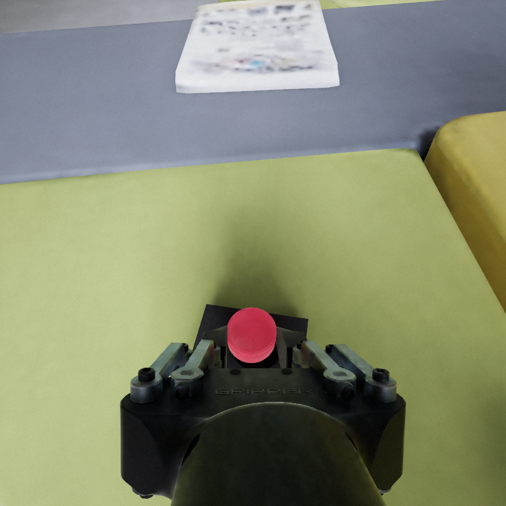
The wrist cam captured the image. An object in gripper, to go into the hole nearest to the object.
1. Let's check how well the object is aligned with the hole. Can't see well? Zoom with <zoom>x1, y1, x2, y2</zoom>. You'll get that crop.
<zoom>180, 290, 280, 390</zoom>
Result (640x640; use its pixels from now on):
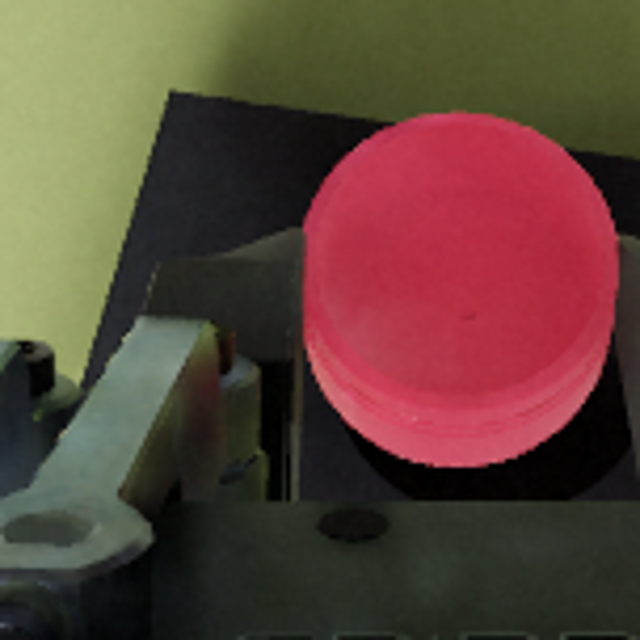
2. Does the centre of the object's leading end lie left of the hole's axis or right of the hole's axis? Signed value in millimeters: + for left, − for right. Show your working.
Leading end at [456, 325], hole at [493, 354]
Gap along the axis ≈ 6.6 mm
Pushed straight in, it lands at [459, 350]
Its miss has a component of 33.7 px left
Scale that way ≈ 9.27 px/mm
Offset = 33.7 / 9.27 = 3.6 mm
Answer: 3.6
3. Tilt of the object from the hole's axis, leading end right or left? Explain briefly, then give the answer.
Leading end at [456, 325]
10 mm back along its center line: [458, 287]
If it were straight, that would be at [451, 285]
The difference has a component of 6.5 px right
At about 9.8 px/mm, that's 6.5 / 9.8 = 0.7 mm
Its tail end leans asin(0.7 / 10) = 4° that way, so its leading end points left
Answer: left
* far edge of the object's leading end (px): [442, 191]
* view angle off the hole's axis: 23°
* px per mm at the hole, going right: 9.3
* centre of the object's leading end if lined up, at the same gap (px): [491, 329]
